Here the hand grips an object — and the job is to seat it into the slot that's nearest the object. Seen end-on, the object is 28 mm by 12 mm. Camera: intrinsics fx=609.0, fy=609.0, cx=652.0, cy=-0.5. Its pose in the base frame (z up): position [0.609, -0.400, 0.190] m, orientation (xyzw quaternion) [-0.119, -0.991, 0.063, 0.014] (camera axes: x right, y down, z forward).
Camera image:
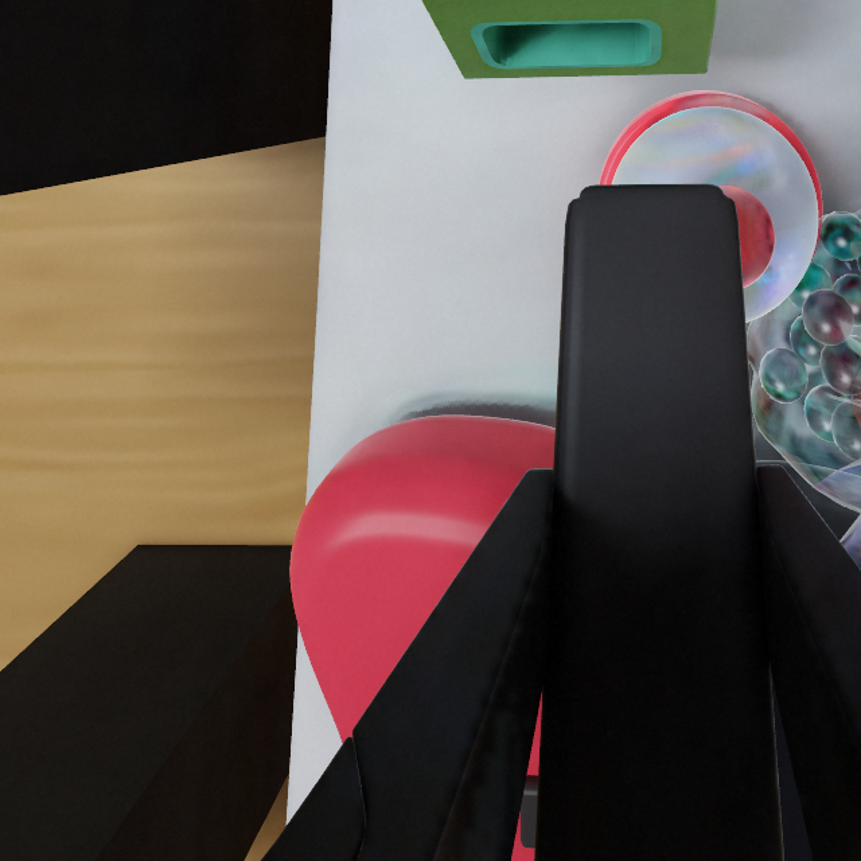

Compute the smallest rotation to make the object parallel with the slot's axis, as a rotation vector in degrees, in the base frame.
[8, -2, 1]
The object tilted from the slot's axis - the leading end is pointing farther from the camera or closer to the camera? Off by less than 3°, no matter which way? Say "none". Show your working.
If it were straight, the object would be seen about 72° from end-on
It's seen about 81° from end-on
Its back end leans 81 - 72 = 9° farther from the camera, so its leading end points closer to the camera
=> Closer
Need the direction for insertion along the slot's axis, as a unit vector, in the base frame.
[-0.19, -0.87, -0.46]
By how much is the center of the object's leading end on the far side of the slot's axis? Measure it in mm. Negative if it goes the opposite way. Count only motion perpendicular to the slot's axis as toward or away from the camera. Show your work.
Leading end at (651, 187), slot at (569, 45)
Gap along the axis ≈ 27.6 mm
Pushed straight in, it lands at (648, 46)
Its miss has a component of 0.1 px farther from the camera
Scale that way ≈ 2.62 px/mm
Offset = 0.1 / 2.62 = 0.0 mm
=> 0.0
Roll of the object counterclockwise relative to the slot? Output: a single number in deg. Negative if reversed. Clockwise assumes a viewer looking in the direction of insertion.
-1
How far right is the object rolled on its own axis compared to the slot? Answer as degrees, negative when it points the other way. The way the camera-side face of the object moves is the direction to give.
1
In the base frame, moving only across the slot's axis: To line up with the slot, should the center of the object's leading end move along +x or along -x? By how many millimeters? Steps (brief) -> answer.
Move right ≈ -15.3 mm, along [-0.97, 0.25, -0.06]
Move farther from the camera ≈ 0.0 mm, along [0.17, 0.44, -0.88]
x: -15.3 × -0.97 + 0.0 × 0.17 = 14.8 mm
=> +x, 14.8 mm
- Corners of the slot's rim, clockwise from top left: (477, 25), (650, 22), (651, 63), (495, 67)
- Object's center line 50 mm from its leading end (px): (655, 574)
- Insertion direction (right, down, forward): [-0.02, -0.82, 0.57]
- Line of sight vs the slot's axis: 59°
